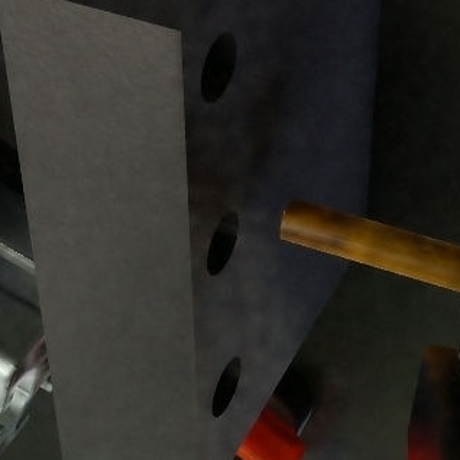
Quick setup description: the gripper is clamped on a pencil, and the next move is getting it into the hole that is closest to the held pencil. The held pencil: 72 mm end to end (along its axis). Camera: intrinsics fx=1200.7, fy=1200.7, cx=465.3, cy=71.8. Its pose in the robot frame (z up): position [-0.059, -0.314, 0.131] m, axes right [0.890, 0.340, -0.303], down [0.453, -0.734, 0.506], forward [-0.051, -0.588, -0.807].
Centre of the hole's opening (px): x=223, y=243
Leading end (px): x=281, y=216
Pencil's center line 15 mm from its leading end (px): x=376, y=244
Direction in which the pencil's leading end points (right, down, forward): [-0.96, -0.27, 0.08]
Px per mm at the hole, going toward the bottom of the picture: 6.9
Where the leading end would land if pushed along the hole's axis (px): x=242, y=205
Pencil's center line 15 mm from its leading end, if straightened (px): x=374, y=244
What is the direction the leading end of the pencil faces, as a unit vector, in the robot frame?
[-0.98, -0.18, 0.09]
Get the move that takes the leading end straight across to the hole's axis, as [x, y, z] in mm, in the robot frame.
[0.6, -2.3, 6.4]
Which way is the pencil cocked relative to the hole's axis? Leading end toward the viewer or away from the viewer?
Toward
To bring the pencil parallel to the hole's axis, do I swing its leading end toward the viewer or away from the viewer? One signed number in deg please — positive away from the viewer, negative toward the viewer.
7
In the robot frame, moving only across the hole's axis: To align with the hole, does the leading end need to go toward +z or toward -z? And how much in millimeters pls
+z, 6 mm
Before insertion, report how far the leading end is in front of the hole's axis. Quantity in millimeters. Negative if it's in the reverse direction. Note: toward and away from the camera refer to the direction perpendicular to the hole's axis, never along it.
-3
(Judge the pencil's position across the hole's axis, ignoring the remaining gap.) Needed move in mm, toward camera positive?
3 mm
